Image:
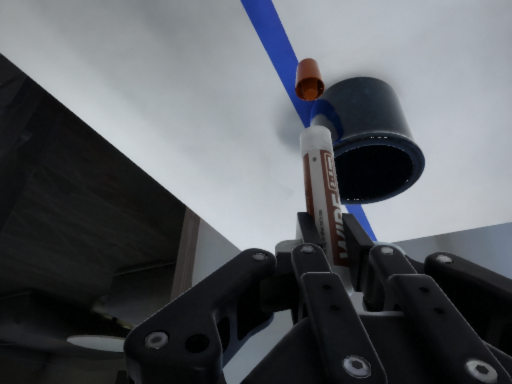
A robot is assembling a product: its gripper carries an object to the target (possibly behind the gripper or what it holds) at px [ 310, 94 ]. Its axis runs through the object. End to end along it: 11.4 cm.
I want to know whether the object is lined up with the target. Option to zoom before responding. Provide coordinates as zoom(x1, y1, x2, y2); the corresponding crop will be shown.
zoom(240, 60, 380, 200)
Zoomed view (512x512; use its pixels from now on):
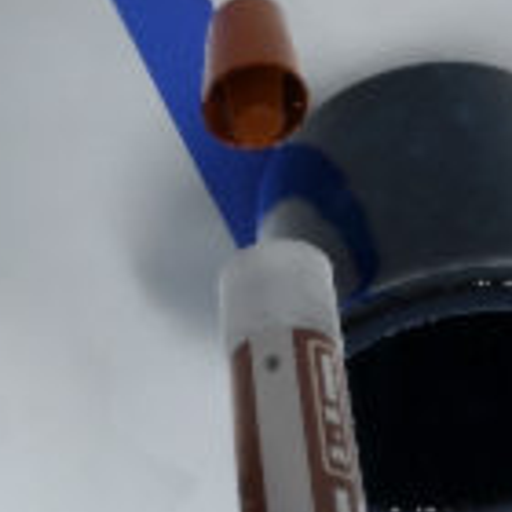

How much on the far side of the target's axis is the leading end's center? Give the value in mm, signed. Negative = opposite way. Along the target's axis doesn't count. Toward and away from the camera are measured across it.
5

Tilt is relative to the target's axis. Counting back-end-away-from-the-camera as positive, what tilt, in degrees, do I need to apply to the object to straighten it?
-5 degrees

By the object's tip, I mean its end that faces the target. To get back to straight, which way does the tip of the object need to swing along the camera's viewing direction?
Away from the camera
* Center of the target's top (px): (257, 127)
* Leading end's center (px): (274, 276)
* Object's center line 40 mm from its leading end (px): (299, 491)
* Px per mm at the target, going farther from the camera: 4.7
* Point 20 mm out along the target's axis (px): (265, 207)
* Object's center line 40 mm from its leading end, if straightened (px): (294, 479)
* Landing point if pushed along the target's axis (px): (261, 149)
